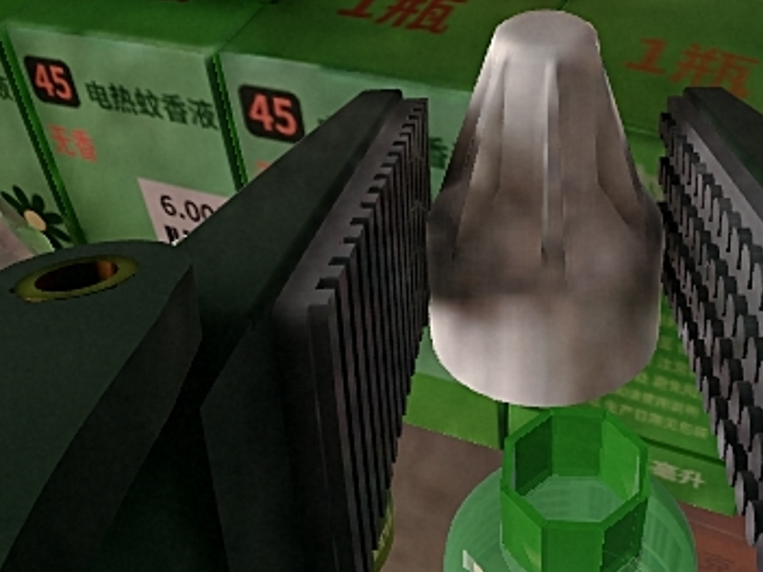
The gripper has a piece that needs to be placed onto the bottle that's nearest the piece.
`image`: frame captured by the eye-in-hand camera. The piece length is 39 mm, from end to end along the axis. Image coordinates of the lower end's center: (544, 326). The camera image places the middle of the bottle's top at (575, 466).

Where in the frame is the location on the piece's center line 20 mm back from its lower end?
(545, 187)
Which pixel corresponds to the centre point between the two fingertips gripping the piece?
(544, 191)
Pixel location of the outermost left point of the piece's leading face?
(431, 324)
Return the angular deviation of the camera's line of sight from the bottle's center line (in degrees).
34.1
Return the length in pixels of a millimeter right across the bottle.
7.3
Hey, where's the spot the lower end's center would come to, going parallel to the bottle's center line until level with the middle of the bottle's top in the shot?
(543, 450)
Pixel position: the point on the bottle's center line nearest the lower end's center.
(582, 343)
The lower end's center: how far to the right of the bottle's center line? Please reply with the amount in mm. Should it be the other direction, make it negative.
-4.5
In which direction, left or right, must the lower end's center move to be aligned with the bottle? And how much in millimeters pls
4.5 mm right
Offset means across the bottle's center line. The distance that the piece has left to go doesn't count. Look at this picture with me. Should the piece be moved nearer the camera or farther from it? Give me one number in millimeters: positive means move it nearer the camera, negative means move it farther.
+2.5 mm
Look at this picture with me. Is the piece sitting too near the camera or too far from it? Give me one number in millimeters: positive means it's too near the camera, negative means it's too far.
-2.5 mm
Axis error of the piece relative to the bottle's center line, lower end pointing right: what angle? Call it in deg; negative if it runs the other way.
0.5
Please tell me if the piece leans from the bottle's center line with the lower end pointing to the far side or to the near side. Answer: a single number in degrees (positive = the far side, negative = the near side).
-6.3
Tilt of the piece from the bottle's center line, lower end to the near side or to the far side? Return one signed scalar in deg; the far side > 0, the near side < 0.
-6.3
